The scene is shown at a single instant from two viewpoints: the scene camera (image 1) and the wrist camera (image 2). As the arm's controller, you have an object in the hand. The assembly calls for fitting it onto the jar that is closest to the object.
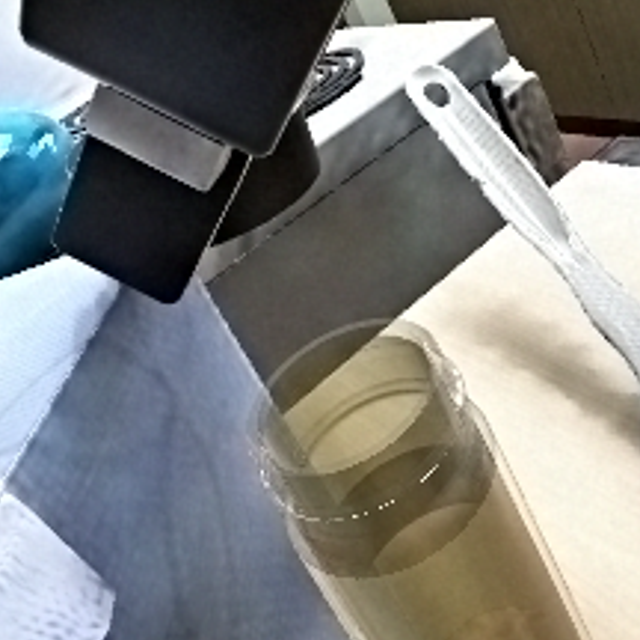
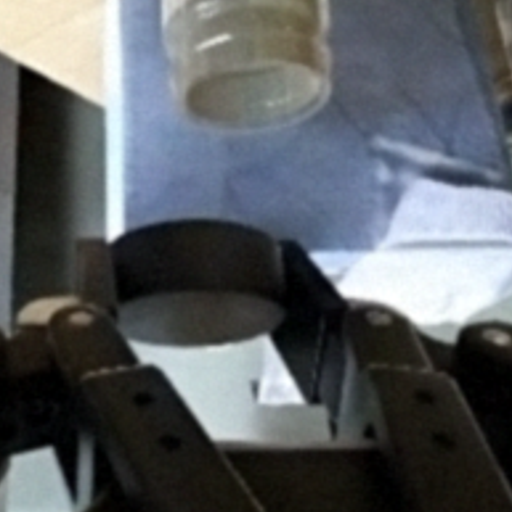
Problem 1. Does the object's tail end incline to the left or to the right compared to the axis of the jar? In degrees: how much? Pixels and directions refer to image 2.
Right, 1°

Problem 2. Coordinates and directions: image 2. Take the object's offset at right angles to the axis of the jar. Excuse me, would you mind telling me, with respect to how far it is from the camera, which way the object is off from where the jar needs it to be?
Too far from the camera

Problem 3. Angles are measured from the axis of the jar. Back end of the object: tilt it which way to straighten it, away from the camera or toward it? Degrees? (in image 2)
Away from the camera, 8°

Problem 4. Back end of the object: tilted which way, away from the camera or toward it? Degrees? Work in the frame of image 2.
Toward the camera, 8°
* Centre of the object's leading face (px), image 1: (209,197)
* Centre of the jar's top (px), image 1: (341,389)
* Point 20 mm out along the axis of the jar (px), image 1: (290,296)
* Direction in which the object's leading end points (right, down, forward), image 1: [0.29, 0.90, 0.33]
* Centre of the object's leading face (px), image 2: (189,257)
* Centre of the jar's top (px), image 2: (251,101)
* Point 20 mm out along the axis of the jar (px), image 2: (258,179)
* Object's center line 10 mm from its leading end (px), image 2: (192,297)
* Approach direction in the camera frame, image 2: [-0.01, -0.93, 0.36]
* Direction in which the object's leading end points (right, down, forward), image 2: [0.01, -0.87, 0.49]
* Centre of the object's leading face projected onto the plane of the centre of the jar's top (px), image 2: (182,122)
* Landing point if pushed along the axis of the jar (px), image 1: (295,350)
